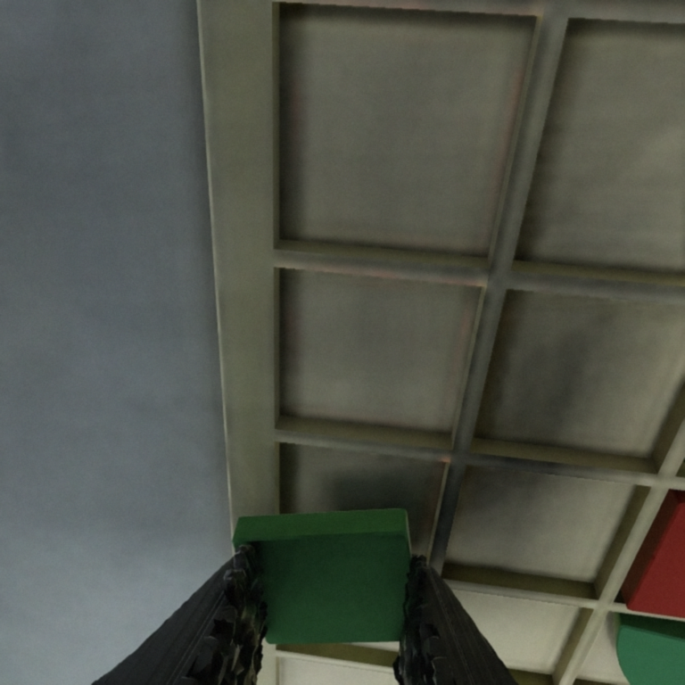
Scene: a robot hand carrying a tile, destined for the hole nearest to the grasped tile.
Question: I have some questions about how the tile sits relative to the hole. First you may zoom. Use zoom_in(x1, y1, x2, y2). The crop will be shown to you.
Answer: zoom_in(180, 335, 530, 685)
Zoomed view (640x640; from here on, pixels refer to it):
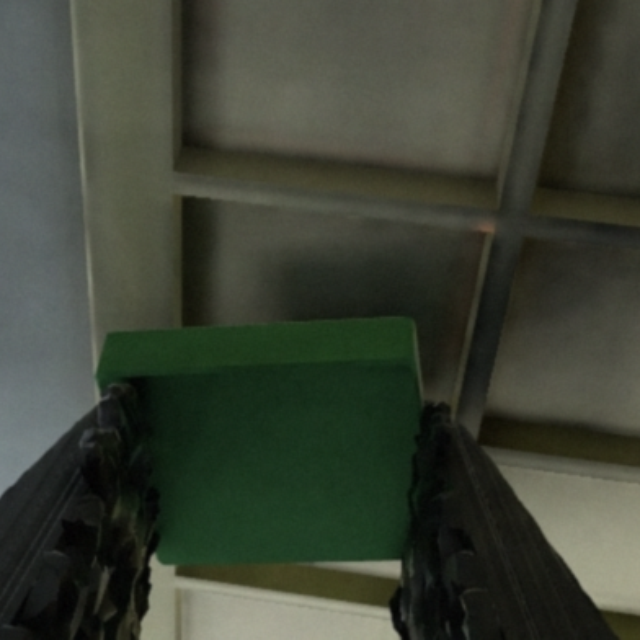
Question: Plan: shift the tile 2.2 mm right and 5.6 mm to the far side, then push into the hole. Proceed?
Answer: Not yet. That move goes the wrong way. Tilt the tile's back end 3° left, pivoting on its leading end. Twist it 11° clockwise, as seen from its back end. Move the tile 2.2 mm right and 5.6 mm to the near side. Then slide it straight in.
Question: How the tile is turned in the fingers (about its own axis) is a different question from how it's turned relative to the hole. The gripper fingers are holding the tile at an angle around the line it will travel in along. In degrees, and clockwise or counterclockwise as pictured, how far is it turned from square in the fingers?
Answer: 11 degrees, counterclockwise
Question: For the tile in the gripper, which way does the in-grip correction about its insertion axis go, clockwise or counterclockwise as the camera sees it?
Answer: clockwise
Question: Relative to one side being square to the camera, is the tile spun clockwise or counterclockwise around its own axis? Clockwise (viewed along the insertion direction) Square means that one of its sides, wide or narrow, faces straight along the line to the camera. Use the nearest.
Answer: Counterclockwise
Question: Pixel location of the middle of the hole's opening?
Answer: (320, 325)
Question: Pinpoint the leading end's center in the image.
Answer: (279, 425)
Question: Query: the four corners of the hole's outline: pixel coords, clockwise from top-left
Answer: (170, 190), (495, 231), (452, 443), (172, 404)
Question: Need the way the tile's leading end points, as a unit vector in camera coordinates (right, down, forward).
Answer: [0.07, -0.51, 0.86]
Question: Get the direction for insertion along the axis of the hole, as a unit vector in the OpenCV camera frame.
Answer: [0.13, -0.51, 0.85]
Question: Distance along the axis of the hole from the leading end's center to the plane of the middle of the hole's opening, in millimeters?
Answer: 7.0 mm
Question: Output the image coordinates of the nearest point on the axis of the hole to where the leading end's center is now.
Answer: (311, 388)
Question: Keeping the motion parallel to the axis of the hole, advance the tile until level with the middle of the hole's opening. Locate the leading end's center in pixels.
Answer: (290, 362)
